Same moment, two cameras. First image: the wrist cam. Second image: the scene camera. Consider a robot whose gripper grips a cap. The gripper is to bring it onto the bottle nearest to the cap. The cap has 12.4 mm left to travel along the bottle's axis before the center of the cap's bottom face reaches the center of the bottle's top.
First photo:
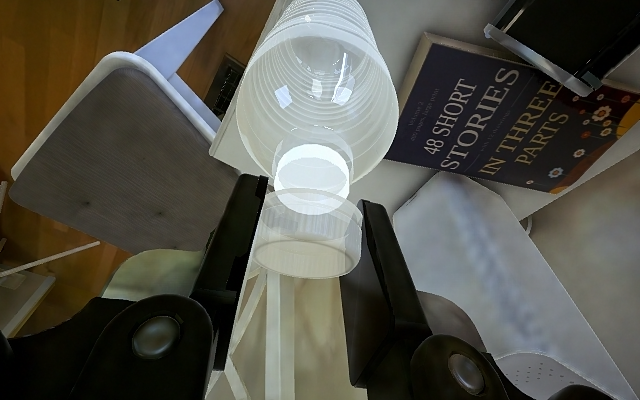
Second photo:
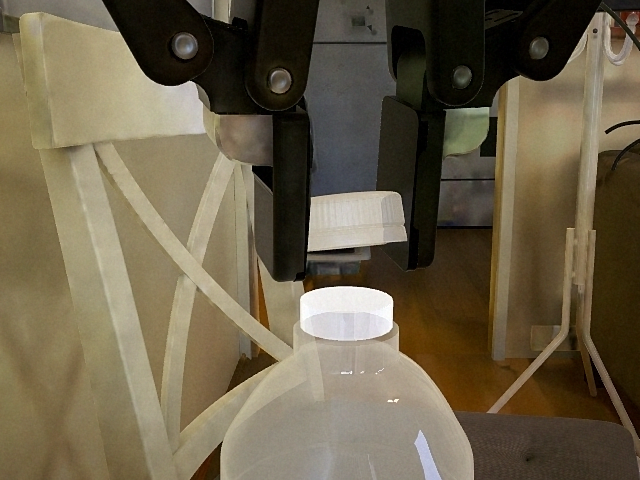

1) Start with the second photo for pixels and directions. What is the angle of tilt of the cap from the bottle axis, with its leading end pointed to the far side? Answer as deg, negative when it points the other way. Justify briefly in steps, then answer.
If it were straight, the cap would be seen about 78° from end-on
It's seen about 91° from end-on
Its tail end leans 91 - 78 = 13° to the far side, so its leading end points to the near side
Answer: -13

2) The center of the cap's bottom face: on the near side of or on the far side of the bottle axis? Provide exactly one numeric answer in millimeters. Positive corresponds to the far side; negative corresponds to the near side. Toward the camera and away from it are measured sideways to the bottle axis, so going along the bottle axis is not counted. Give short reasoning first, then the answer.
The second photo: leading end at [347, 247], bottle at [346, 298]
The first photo: leading end at [308, 219], bottle at [311, 188]
Let g be the gap along the axis, d the offset away from the second photo's camera, and s the offset to the right in the second photo
s ≈ 0.2 mm
In the second photo it looks 11.9 mm out along the axis: 0.96 g + 0.28 d = 11.9
In the first photo it looks -0.1 mm across the axis (right is positive): -0.5 d - 0.87 s = -0.1
Solving: g = 12.4 mm, d = -0.1 mm
Answer: -0.1

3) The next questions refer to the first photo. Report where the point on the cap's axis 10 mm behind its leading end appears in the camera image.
[304, 256]

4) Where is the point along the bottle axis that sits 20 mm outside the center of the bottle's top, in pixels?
[306, 243]

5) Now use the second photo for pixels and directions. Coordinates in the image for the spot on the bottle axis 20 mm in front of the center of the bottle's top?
[347, 214]

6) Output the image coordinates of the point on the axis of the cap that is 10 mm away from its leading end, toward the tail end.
[343, 204]

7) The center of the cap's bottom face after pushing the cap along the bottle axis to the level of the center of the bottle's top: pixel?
[347, 298]

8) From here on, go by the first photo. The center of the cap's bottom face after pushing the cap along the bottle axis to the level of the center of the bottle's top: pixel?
[311, 188]
